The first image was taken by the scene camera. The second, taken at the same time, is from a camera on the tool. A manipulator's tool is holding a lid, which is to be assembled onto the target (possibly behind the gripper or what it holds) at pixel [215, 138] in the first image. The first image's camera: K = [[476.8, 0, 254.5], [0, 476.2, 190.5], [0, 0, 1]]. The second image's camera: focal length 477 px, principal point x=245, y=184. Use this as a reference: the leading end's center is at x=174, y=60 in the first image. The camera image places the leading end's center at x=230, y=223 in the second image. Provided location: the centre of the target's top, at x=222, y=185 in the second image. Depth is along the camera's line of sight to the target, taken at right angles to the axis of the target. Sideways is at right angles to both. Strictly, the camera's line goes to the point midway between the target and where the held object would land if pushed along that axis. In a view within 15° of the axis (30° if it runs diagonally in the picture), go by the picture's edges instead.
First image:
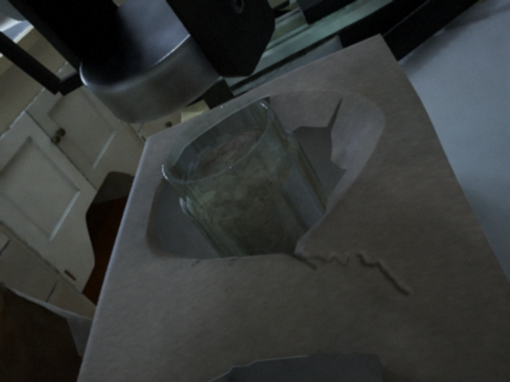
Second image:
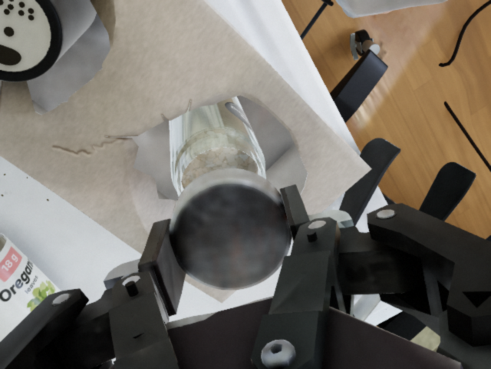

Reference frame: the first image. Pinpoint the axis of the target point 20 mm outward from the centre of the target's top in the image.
x=180, y=85
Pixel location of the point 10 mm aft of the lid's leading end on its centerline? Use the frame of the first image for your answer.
x=152, y=32
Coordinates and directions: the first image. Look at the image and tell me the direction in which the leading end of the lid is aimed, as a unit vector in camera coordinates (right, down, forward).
[0.46, 0.54, 0.71]
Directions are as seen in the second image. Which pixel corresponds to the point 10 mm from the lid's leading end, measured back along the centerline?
x=230, y=234
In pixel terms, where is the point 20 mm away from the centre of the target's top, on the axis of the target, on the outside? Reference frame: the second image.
x=227, y=209
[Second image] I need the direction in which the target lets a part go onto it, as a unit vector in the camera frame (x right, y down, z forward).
[-0.15, -0.46, 0.87]
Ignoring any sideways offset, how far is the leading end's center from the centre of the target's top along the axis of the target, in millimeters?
26.0 mm
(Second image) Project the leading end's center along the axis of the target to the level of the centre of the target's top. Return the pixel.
x=223, y=191
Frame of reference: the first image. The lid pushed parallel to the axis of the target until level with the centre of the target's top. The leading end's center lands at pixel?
x=221, y=131
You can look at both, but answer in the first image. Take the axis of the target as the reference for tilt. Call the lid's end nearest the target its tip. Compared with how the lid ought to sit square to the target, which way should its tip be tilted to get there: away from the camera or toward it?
Toward it
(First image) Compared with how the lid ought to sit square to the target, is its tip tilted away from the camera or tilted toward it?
Away from the camera
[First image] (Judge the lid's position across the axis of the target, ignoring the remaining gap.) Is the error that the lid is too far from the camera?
Yes
